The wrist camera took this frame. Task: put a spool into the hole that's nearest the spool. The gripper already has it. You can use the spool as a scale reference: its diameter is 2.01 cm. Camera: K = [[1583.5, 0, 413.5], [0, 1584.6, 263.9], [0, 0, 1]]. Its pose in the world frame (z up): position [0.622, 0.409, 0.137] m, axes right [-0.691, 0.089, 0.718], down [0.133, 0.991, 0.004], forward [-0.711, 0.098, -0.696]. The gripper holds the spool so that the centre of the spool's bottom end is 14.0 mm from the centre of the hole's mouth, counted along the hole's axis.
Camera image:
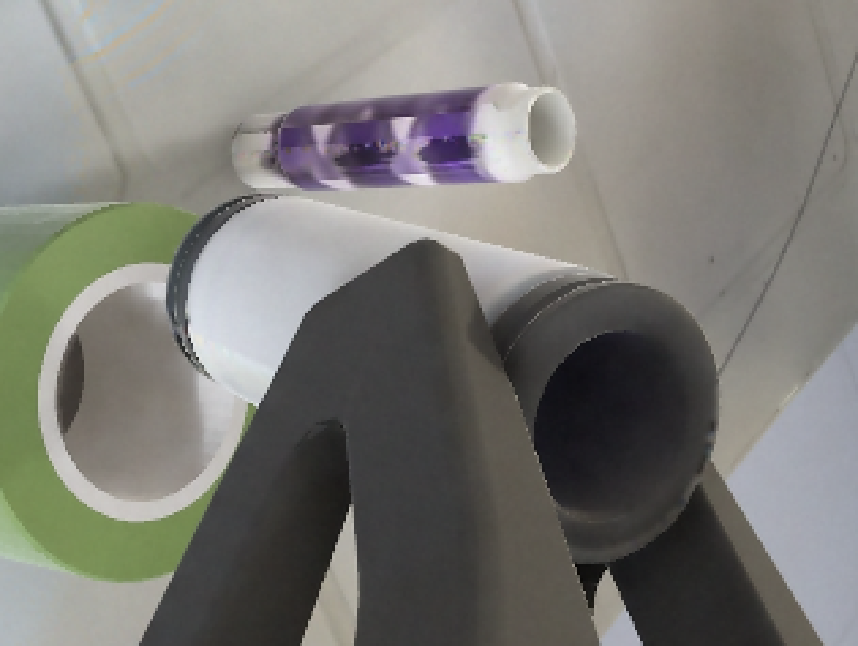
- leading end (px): (257, 290)
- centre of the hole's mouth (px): (149, 391)
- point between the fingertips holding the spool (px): (483, 330)
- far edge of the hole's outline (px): (234, 394)
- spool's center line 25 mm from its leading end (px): (383, 338)
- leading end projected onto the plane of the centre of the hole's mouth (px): (170, 288)

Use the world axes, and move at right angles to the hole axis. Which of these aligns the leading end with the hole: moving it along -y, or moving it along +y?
+y

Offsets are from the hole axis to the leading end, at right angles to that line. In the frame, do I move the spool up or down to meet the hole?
down

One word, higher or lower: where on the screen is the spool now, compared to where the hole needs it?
higher

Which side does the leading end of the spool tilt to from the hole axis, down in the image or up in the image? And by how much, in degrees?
9° up

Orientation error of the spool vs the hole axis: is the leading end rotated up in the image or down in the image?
up

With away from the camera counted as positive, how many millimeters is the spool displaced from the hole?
1.8 mm

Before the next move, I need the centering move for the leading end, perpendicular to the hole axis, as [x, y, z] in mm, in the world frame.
[4.1, 10.2, 0.0]

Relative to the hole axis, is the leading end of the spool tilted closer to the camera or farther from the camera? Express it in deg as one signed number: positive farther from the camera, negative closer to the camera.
+14

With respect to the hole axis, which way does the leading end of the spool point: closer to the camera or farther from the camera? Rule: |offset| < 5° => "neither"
farther

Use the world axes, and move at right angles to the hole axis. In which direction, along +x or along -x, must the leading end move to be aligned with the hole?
+x

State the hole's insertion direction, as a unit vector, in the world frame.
[0.00, 0.00, -1.00]
